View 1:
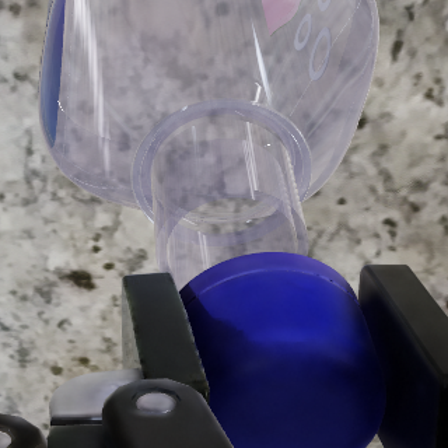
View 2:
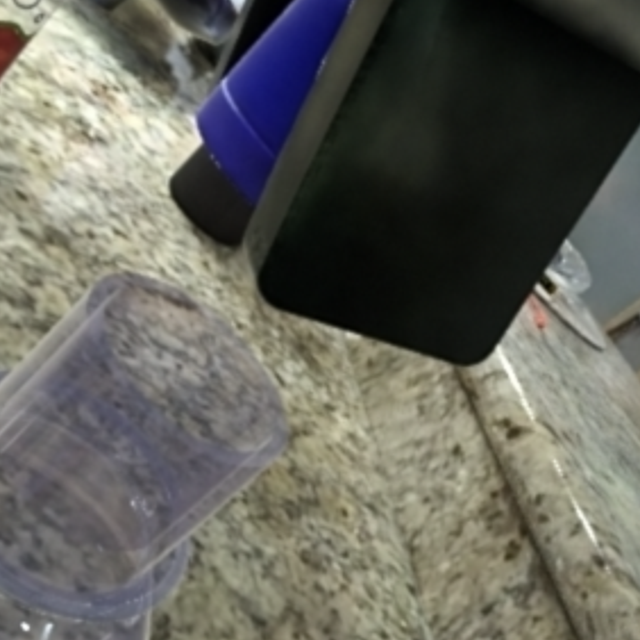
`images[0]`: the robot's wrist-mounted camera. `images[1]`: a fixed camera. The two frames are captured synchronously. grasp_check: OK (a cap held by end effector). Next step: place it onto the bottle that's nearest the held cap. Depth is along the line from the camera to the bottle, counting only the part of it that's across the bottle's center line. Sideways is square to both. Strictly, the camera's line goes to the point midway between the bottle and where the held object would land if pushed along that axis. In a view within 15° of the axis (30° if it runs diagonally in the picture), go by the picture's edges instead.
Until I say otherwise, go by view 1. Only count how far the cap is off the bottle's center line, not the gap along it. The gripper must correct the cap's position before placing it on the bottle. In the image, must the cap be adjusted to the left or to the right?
To the left
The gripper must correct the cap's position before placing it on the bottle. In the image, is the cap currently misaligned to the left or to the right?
To the right
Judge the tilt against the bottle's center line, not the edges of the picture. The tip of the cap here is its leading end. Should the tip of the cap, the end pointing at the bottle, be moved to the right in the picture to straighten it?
Yes
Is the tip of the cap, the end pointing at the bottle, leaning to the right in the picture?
No
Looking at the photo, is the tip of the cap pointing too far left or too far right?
It's pointing too far left.
